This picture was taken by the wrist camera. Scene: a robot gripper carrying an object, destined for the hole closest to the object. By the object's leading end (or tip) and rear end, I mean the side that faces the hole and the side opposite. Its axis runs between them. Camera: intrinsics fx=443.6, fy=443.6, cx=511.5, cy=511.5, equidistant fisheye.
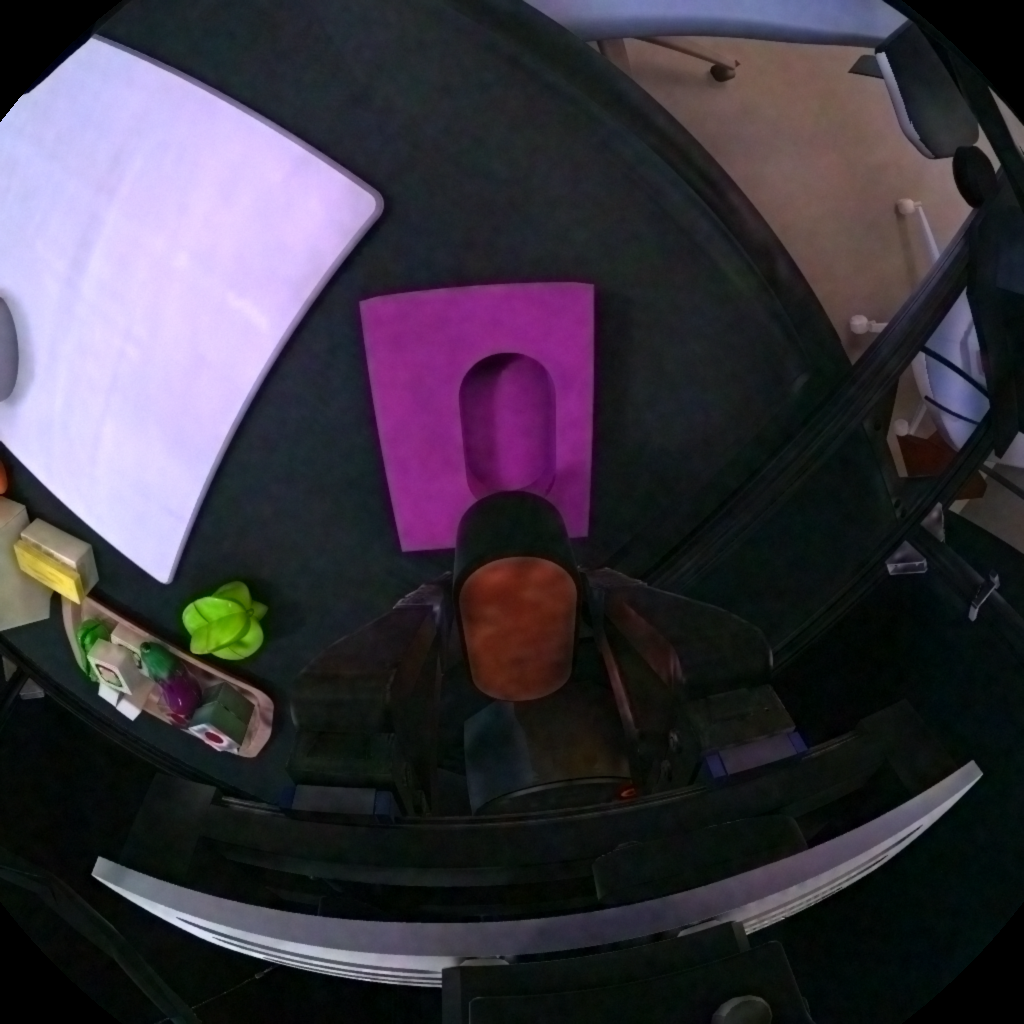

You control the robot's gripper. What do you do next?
Shift the object 7 mm right and 34 mm closer to the camera. Then slide it straight in.
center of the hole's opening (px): (509, 437)
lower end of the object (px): (513, 572)
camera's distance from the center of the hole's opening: 18.1 cm
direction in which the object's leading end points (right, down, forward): [-0.06, -0.52, 0.85]
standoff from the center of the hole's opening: 43 mm
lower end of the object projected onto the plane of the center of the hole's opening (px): (505, 511)
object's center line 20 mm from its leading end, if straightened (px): (518, 610)
